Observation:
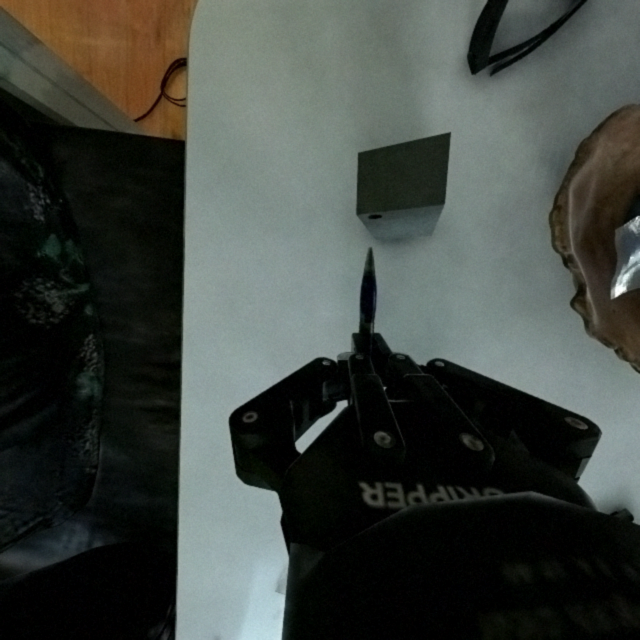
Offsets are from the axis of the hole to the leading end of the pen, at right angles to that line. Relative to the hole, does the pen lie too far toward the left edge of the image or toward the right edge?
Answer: It lies too far toward the left edge.
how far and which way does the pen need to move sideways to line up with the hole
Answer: 2.2 mm right
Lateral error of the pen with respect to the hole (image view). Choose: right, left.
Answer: Left
